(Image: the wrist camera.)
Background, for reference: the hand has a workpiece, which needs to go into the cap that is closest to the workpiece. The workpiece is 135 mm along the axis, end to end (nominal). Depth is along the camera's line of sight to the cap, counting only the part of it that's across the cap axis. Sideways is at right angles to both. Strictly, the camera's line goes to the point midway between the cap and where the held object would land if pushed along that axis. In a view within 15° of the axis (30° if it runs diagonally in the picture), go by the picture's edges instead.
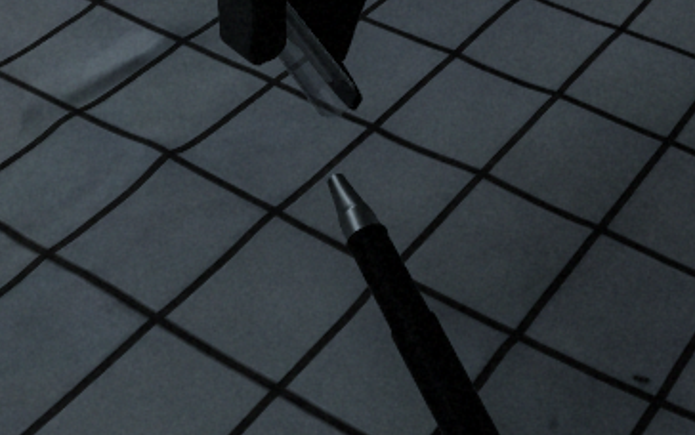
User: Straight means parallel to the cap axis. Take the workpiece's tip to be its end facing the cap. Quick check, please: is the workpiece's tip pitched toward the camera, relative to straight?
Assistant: Yes
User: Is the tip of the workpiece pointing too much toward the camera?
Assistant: Yes
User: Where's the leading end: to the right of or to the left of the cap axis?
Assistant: left
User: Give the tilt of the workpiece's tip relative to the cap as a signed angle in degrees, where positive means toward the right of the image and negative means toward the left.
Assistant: +6°
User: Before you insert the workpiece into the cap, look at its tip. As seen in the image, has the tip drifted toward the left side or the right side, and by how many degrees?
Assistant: The right side, 6 degrees
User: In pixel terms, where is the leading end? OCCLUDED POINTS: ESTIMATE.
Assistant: (334, 178)
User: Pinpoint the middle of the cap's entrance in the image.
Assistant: (335, 98)
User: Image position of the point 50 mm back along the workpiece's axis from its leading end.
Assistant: (444, 384)
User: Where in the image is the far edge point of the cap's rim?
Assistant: (344, 111)
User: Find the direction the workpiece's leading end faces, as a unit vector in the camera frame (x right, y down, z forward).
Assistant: [-0.44, -0.80, 0.40]
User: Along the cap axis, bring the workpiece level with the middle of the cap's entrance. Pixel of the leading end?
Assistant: (295, 122)
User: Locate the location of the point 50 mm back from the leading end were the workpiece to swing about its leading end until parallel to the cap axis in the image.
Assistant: (453, 348)
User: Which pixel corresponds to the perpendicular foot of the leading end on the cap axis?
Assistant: (376, 152)
